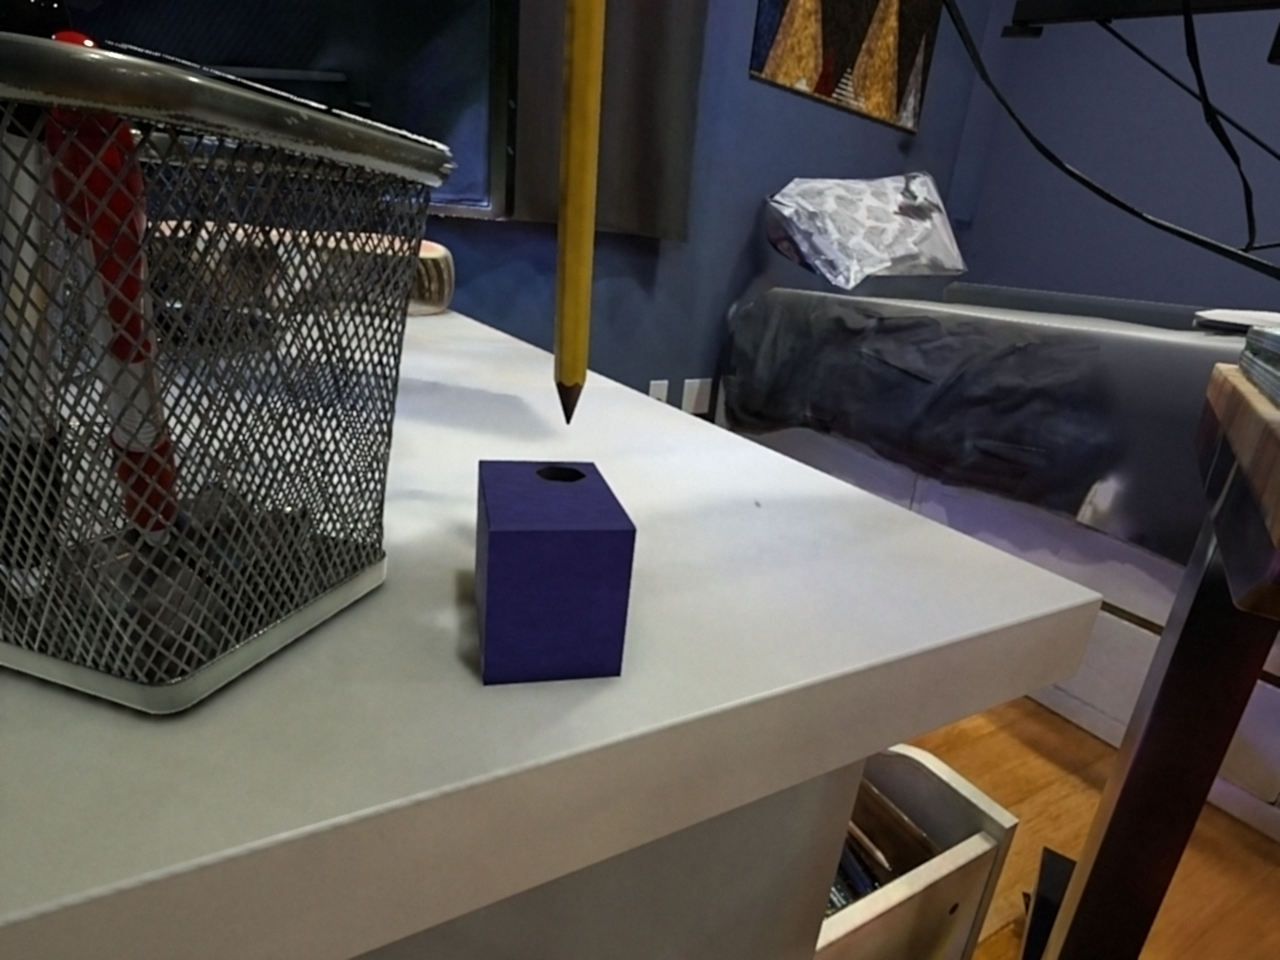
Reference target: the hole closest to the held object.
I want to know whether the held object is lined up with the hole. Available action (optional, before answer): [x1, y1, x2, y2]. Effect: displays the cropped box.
[420, 320, 680, 580]
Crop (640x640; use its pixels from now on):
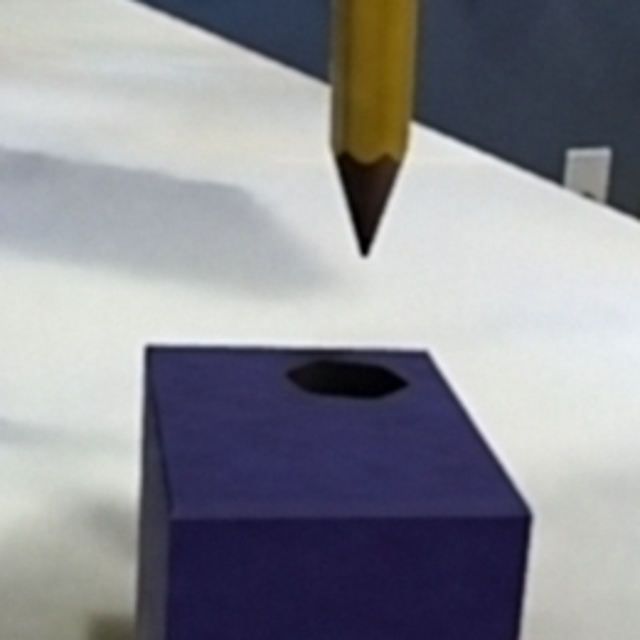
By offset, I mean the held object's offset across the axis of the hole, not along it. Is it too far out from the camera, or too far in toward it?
Too far out from the camera, 3.9 mm.
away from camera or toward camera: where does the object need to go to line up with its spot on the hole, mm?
toward camera, 3.9 mm
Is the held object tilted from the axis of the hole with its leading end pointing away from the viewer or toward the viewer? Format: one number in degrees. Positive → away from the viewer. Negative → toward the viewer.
2
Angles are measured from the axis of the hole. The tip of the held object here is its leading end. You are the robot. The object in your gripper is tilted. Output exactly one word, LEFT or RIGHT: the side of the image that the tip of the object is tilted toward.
RIGHT
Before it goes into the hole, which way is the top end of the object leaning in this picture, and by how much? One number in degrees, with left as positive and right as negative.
2°
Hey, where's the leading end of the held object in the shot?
(364, 257)
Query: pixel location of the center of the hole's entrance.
(346, 379)
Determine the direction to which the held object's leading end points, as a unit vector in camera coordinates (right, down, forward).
[-0.08, 0.94, 0.34]
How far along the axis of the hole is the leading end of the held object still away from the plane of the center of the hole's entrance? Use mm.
12.1 mm
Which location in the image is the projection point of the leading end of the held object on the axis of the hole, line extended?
(354, 266)
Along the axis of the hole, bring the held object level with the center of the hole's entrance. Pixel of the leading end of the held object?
(356, 368)
